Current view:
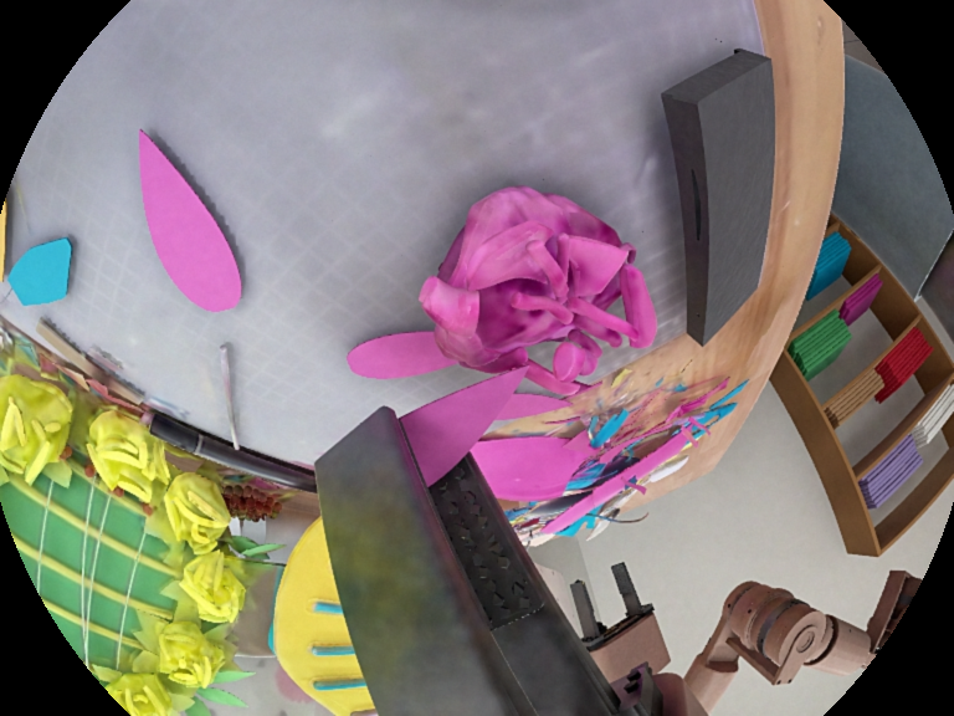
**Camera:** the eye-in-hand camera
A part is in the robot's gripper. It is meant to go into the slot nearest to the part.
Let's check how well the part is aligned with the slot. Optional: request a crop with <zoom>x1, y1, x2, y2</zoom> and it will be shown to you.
<zoom>330, 100, 790, 560</zoom>
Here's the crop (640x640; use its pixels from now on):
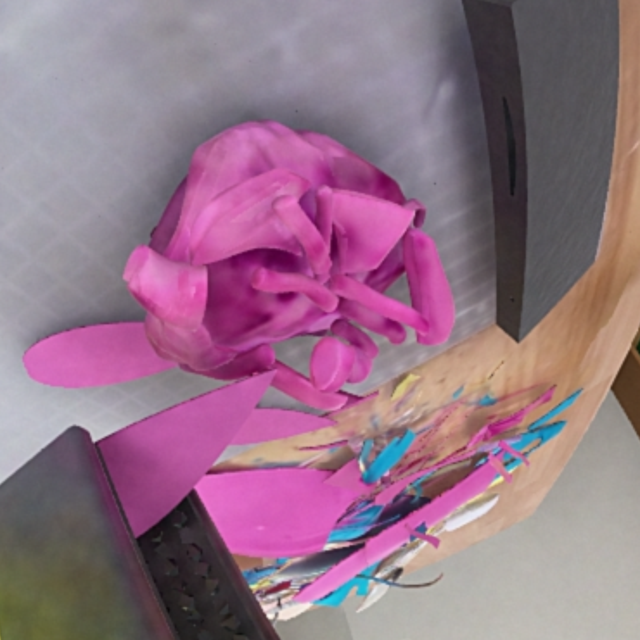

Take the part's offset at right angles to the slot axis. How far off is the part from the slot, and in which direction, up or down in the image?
2 mm down

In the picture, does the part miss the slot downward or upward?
It misses downward in the picture.

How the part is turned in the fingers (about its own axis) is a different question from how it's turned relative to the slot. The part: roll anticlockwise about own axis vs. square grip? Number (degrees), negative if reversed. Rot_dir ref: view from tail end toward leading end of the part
13.9
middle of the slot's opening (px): [511, 151]
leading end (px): [278, 367]
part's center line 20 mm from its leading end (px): [188, 438]
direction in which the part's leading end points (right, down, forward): [0.77, -0.63, -0.14]
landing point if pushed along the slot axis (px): [524, 155]
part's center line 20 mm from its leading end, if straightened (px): [188, 439]
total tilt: 1.2 degrees
